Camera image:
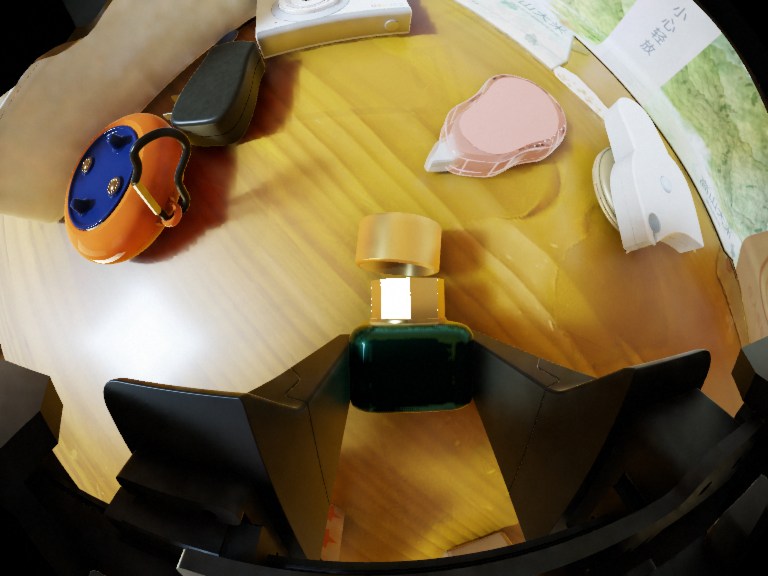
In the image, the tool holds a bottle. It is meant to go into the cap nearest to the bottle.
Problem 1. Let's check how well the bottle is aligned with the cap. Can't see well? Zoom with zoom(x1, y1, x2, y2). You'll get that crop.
zoom(250, 200, 490, 440)
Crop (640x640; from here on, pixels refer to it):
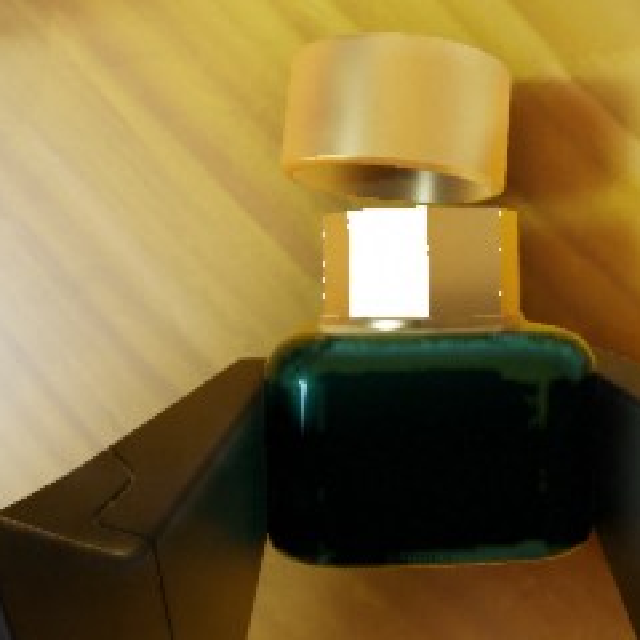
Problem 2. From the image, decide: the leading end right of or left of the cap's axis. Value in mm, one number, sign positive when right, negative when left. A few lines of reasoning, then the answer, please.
Leading end at (420, 210), cap at (391, 185)
Gap along the axis ≈ 3.7 mm
Pushed straight in, it lands at (422, 183)
Its miss has a component of 31.1 px right
Scale that way ≈ 7.48 px/mm
Offset = 31.1 / 7.48 = 4.2 mm
Final answer: 4.2
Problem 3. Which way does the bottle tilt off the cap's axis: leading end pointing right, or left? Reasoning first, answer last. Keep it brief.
Leading end at (420, 210)
30 mm back along its center line: (422, 439)
If it were straight, that would be at (399, 440)
The difference has a component of 23.7 px right
At about 7.66 px/mm, that's 23.7 / 7.66 = 3.1 mm
Its back end leans asin(3.1 / 30) = 6° that way, so its leading end points left
Final answer: Left
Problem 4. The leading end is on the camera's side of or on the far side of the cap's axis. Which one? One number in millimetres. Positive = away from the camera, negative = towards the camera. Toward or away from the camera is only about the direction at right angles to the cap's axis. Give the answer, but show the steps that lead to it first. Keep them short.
Leading end at (420, 210), cap at (391, 185)
Gap along the axis ≈ 3.7 mm
Pushed straight in, it lands at (422, 183)
Its miss has a component of 4.5 px towards the camera
Scale that way ≈ 1.29 px/mm
Offset = 4.5 / 1.29 = 3.5 mm
Final answer: -3.5
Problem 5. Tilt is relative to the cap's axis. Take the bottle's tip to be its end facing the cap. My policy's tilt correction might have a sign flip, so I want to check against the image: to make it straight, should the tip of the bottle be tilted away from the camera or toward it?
The tip should be tilted away from the camera.
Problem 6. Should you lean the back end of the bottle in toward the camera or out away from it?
toward
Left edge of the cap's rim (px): (292, 176)
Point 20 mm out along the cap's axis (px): (377, 332)
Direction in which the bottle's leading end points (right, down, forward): [-0.01, -1.00, 0.06]
